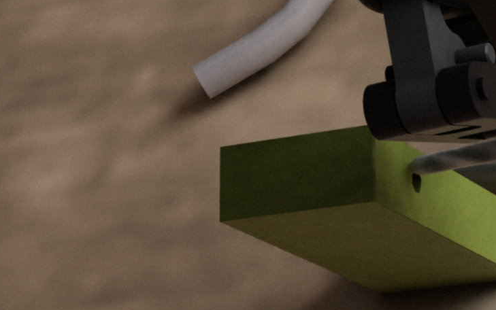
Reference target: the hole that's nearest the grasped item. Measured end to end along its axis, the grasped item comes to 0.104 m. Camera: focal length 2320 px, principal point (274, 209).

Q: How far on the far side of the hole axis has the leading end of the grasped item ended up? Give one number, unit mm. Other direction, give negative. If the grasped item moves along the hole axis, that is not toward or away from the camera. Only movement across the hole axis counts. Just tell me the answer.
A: -5
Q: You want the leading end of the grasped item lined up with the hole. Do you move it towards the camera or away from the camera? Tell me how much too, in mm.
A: away, 5 mm
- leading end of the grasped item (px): (408, 168)
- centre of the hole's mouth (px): (416, 181)
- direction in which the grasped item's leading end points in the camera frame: [-0.88, 0.18, 0.45]
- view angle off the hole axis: 66°
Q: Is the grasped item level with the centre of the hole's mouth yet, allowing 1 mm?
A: yes
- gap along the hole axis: 0 mm
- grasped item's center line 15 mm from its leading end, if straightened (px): (462, 160)
